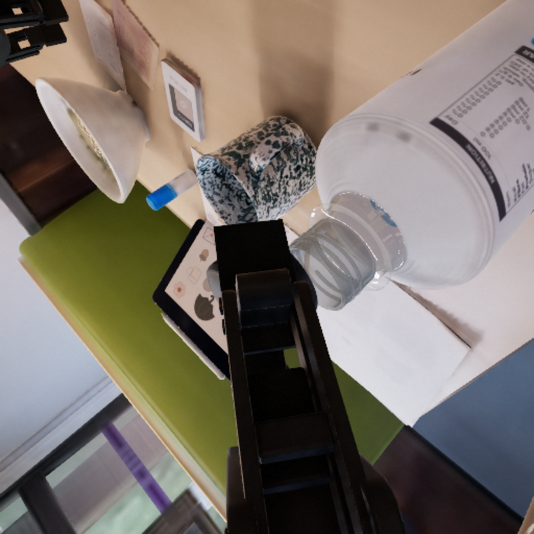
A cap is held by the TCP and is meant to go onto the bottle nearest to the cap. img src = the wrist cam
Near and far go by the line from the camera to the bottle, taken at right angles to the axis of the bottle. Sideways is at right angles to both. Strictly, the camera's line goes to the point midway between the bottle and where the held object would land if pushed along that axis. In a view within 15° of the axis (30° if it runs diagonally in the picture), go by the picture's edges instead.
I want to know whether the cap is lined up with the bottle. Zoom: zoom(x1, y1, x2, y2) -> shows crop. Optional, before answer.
zoom(200, 180, 360, 340)
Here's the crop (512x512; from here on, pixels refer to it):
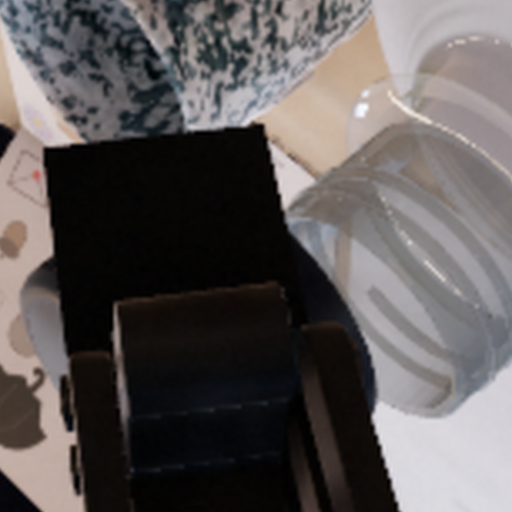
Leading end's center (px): (259, 299)
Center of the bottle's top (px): (358, 319)
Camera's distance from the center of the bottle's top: 12.9 cm
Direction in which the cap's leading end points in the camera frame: [0.72, -0.59, 0.37]
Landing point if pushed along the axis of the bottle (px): (296, 267)
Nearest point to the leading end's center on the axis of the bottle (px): (321, 352)
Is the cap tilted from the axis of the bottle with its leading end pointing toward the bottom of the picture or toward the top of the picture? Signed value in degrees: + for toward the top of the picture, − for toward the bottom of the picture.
0
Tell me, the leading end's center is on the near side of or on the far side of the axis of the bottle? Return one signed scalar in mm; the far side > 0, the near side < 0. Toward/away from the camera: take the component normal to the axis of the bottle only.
3
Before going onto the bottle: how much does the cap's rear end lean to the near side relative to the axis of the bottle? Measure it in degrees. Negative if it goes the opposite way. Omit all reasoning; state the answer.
0
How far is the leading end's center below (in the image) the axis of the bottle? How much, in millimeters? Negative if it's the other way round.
-8
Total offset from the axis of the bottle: 8 mm
